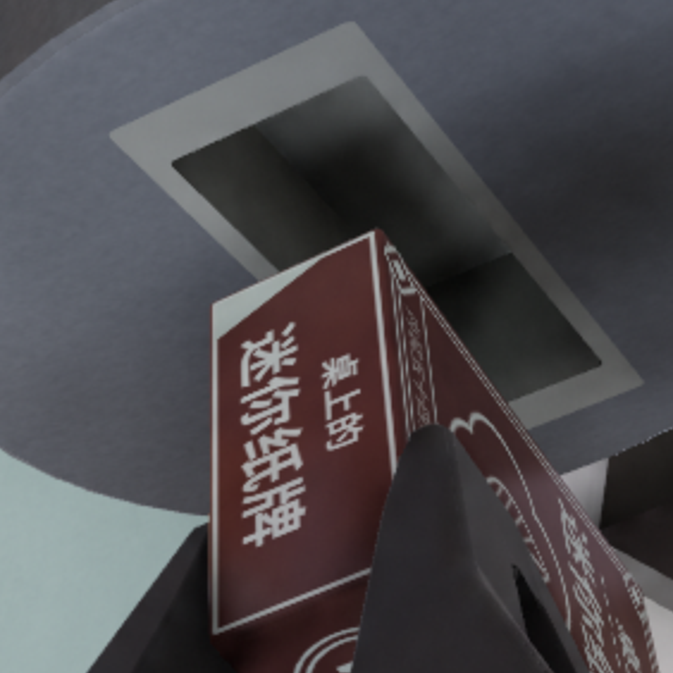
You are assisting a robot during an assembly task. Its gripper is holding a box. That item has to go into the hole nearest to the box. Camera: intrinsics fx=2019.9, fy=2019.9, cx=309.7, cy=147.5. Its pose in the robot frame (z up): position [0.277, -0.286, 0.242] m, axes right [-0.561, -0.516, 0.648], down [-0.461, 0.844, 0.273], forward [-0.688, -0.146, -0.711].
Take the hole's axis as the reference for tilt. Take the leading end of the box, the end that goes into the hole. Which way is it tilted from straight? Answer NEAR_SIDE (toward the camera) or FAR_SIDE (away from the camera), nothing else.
FAR_SIDE

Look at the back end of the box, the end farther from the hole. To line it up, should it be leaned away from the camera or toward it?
Away

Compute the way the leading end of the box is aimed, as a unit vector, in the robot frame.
[-0.24, -0.61, -0.75]

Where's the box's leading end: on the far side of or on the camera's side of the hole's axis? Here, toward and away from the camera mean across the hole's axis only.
far side

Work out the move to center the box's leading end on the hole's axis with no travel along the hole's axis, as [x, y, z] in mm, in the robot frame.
[2.7, -1.3, 1.2]

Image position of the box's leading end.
(439, 454)

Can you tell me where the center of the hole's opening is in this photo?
(406, 273)

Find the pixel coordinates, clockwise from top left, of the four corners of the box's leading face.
(206, 301), (379, 223), (643, 588), (489, 647)

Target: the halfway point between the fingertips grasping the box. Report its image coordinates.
(350, 520)

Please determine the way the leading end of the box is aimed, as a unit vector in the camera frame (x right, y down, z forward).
[-0.04, -0.61, 0.79]

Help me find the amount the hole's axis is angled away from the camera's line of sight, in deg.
55

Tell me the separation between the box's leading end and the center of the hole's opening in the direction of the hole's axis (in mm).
21.0

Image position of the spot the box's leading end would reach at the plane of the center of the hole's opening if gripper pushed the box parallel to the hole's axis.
(405, 290)
